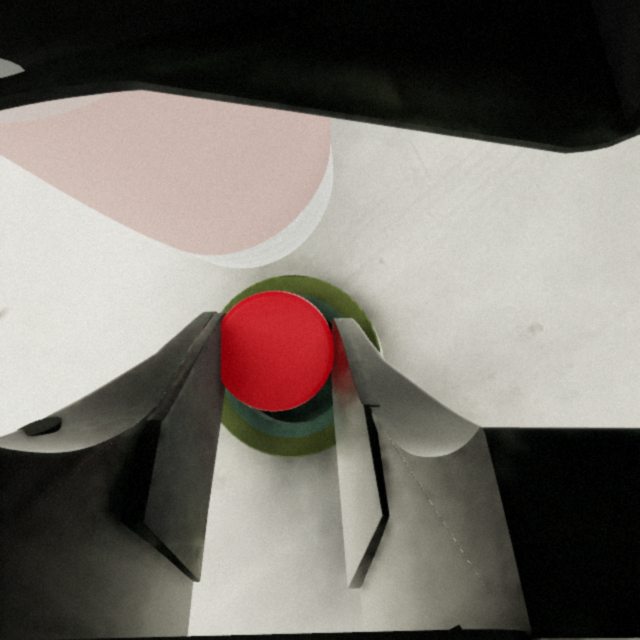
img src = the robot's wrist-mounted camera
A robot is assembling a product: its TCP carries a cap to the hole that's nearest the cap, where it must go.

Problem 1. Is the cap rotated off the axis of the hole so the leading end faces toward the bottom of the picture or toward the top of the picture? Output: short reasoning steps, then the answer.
Leading end at (275, 348)
10 mm back along its center line: (274, 351)
If it were straight, that would be at (267, 345)
The difference has a component of 5.7 px toward the bottom of the picture
At about 3.9 px/mm, that's 5.7 / 3.9 = 1.5 mm
Its tail end leans asin(1.5 / 10) = 9° that way, so its leading end points toward the top of the picture
Answer: up

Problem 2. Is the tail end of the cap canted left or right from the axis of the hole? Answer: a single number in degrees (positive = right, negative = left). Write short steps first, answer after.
Leading end at (275, 348)
10 mm back along its center line: (274, 351)
If it were straight, that would be at (267, 345)
The difference has a component of 6.8 px right
At about 3.81 px/mm, that's 6.8 / 3.81 = 1.8 mm
Its tail end leans asin(1.8 / 10) = 10° that way, so its leading end points left
Answer: 10

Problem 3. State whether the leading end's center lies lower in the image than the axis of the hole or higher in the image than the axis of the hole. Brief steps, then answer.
Leading end at (275, 348), hole at (289, 364)
Gap along the axis ≈ 12.4 mm
Pushed straight in, it lands at (285, 350)
Its miss has a component of 14.2 px toward the top of the picture
Scale that way ≈ 3.39 px/mm
Offset = 14.2 / 3.39 = 4.2 mm
Answer: higher

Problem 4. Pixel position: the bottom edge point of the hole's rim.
(289, 424)

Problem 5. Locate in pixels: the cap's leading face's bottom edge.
(275, 405)

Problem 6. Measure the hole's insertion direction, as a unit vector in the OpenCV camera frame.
[0.15, 0.11, 0.98]

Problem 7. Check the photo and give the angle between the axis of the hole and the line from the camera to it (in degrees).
12 degrees

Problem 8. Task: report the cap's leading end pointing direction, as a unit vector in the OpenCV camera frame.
[-0.03, -0.04, 1.00]
